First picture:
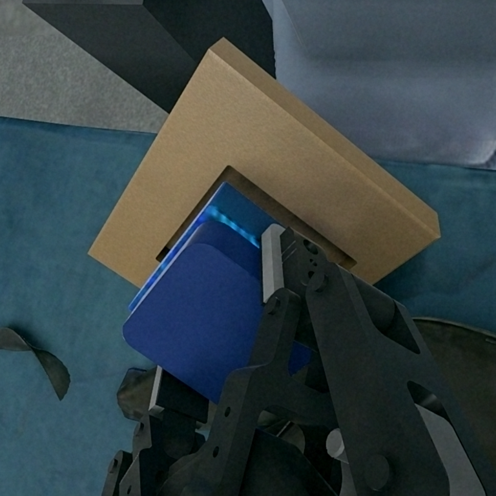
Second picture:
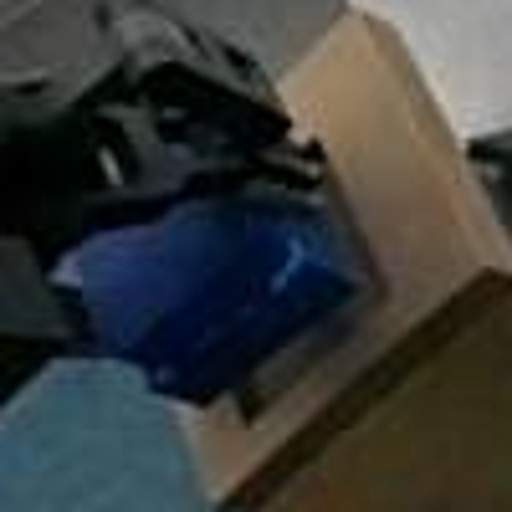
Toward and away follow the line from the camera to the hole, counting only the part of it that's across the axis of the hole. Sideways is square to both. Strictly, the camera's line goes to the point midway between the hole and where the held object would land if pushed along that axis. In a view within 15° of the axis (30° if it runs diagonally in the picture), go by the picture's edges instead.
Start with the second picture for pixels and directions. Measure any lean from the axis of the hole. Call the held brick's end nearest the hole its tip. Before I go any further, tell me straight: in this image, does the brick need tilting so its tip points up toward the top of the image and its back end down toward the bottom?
Yes
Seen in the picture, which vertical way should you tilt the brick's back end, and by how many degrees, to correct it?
Down, 8°
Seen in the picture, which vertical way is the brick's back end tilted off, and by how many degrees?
Up, 8°
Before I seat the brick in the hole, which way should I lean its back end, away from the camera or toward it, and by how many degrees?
Away from the camera, by 4 degrees.
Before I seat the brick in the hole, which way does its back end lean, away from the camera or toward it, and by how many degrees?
Toward the camera, by 4 degrees.
